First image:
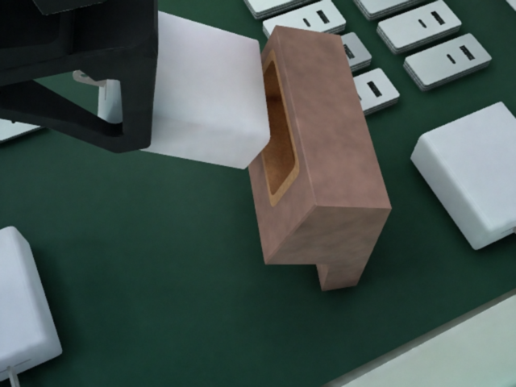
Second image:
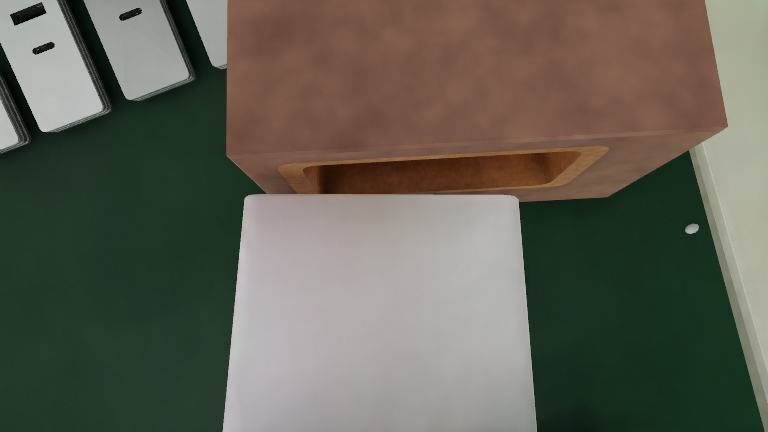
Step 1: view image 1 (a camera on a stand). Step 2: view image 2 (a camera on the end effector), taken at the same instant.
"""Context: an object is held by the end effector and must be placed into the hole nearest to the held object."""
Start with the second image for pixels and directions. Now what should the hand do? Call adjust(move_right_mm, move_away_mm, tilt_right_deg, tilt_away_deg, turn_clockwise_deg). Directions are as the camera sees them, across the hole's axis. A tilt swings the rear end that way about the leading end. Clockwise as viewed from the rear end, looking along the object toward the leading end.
adjust(12.4, -1.0, 3, 7, -2)
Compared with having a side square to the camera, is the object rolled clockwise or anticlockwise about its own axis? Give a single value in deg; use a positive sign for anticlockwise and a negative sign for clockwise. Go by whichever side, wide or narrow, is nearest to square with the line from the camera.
1
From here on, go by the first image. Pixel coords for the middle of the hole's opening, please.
(272, 126)
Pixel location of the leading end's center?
(250, 104)
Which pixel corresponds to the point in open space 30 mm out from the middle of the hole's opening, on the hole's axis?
(204, 120)
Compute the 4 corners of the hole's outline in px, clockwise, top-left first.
(273, 57), (296, 164), (271, 198), (252, 95)
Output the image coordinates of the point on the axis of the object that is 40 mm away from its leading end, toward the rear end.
(161, 82)
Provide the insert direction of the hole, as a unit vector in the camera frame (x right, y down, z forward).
[0.93, 0.04, 0.37]
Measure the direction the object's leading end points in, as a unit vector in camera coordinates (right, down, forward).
[0.88, 0.15, 0.44]
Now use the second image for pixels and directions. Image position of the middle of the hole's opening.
(437, 176)
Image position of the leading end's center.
(381, 215)
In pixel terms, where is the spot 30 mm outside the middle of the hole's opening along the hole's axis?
(448, 319)
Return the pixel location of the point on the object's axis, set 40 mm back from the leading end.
(380, 415)
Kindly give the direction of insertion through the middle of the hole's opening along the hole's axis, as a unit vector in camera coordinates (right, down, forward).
[-0.05, -0.98, 0.19]
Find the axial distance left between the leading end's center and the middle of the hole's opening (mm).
7 mm
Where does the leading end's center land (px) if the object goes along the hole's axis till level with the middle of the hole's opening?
(380, 181)
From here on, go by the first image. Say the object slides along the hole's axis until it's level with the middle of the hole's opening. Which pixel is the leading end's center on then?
(266, 105)
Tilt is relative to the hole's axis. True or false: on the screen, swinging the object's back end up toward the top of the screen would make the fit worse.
True
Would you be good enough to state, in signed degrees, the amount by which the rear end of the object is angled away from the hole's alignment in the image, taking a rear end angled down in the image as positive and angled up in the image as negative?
-7°
